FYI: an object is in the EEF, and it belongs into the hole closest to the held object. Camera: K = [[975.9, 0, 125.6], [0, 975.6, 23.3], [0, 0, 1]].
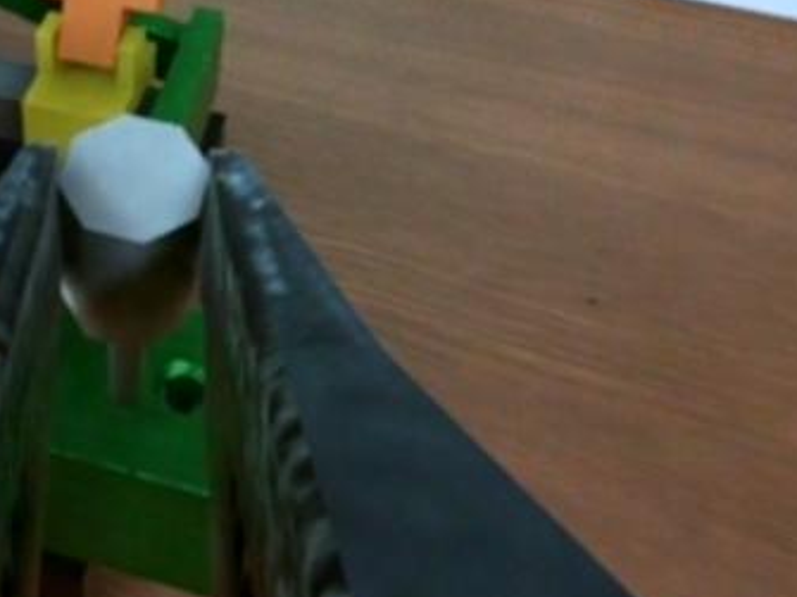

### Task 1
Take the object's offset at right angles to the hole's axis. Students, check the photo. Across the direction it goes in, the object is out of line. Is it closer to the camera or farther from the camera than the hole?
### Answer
Closer
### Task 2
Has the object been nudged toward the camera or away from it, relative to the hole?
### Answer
Toward it
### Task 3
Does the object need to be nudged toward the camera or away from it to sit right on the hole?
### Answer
Away from it
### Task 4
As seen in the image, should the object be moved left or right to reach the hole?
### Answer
Right
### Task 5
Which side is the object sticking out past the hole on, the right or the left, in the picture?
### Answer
left
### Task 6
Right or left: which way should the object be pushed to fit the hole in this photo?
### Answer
It should be pushed to the right.
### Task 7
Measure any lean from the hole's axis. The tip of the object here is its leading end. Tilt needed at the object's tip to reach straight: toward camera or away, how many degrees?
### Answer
Toward, 10°
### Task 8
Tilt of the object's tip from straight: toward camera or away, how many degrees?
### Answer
Away, 10°
